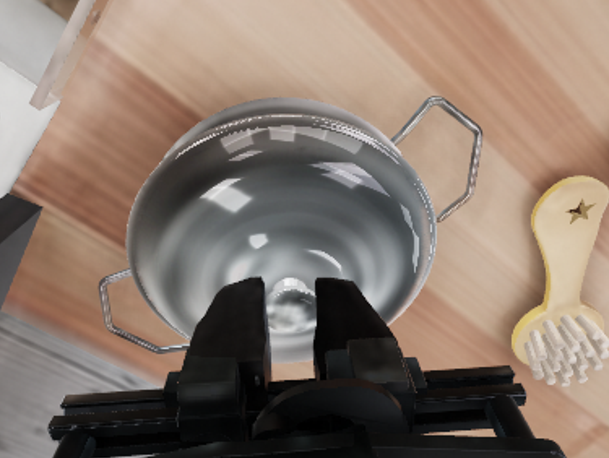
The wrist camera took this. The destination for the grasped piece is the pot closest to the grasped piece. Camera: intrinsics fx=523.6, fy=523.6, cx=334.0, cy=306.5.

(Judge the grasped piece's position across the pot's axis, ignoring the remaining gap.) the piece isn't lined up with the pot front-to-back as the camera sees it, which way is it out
forward, toward the camera
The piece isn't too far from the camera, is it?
No, it isn't.
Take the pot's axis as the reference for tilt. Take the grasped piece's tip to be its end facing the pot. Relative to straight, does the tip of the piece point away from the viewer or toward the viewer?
toward
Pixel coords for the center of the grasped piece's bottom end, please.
(287, 261)
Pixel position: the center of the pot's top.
(288, 248)
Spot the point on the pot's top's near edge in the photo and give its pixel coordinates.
(275, 96)
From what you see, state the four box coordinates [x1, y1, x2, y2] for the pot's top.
[139, 97, 427, 362]
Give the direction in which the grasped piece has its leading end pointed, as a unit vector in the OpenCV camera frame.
[-0.13, -0.69, 0.71]
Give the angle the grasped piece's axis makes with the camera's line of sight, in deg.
39°
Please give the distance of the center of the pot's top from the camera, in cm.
17.7 cm
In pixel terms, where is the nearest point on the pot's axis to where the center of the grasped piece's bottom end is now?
(290, 271)
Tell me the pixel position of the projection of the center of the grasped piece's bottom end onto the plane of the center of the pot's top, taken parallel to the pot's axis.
(285, 238)
